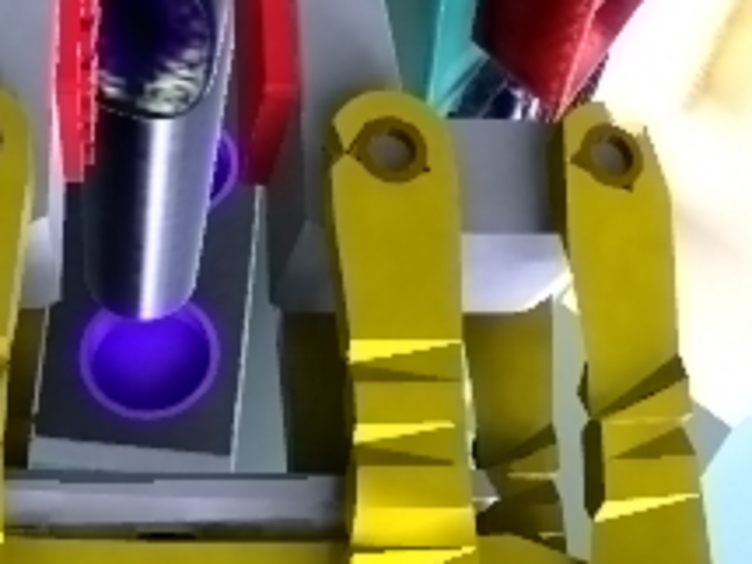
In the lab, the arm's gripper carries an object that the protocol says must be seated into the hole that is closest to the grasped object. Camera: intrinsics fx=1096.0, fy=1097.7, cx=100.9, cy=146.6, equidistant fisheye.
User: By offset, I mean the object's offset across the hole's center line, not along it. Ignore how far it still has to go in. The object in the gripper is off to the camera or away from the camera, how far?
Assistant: Away from the camera, 7.0 mm.

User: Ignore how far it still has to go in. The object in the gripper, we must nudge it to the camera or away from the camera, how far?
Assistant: To the camera, 7.0 mm.

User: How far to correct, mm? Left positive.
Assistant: 1.4 mm

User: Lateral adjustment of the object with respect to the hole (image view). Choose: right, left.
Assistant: Left

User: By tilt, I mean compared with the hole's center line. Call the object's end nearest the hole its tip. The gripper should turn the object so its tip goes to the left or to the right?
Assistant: So the tip goes to the right.

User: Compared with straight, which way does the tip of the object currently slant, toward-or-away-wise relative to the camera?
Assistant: Away from the camera

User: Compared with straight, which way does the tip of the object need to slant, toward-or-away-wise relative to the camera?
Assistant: Toward the camera

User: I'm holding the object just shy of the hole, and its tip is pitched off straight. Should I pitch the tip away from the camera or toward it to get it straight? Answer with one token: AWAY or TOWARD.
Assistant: TOWARD
